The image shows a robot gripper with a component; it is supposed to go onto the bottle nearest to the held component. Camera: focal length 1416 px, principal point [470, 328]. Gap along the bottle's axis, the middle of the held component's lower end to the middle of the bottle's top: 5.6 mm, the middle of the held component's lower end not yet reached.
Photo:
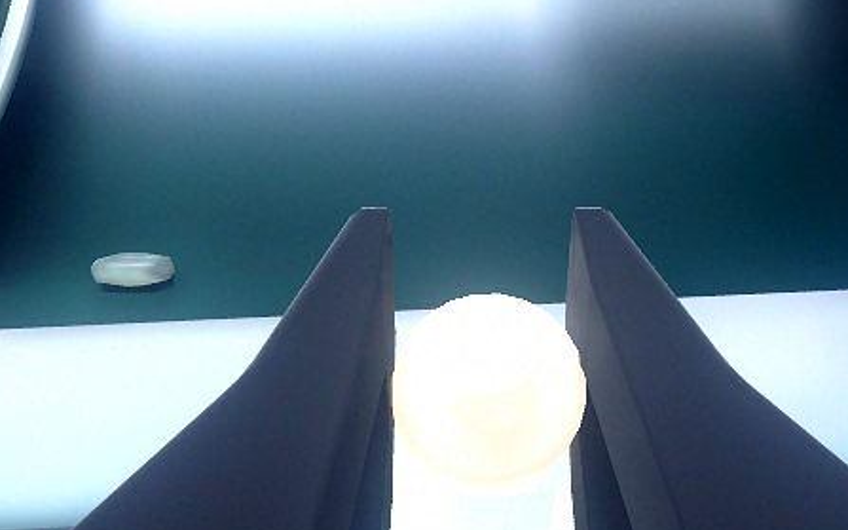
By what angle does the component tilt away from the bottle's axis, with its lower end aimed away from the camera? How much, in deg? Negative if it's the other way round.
31
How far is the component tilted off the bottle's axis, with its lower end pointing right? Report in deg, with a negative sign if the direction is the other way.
-1
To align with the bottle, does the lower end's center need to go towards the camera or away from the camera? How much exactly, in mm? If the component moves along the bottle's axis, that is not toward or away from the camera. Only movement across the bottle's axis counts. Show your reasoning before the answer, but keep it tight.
Lower end at [481, 408], bottle at [511, 441]
Gap along the axis ≈ 5.6 mm
Pushed straight on, it lands at [481, 442]
Its miss has a component of 1.8 px towards the camera
Scale that way ≈ 8.26 px/mm
Offset = 1.8 / 8.26 = 0.2 mm
So: Away, 0.2 mm
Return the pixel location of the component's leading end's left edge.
[392, 404]
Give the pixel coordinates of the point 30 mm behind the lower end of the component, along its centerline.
[484, 368]
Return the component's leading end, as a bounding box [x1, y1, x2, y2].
[393, 321, 570, 497]
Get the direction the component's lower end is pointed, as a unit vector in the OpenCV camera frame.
[0.00, 0.16, 0.99]
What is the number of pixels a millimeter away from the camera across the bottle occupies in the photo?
8.3
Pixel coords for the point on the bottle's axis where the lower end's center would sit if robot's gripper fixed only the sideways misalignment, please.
[513, 408]
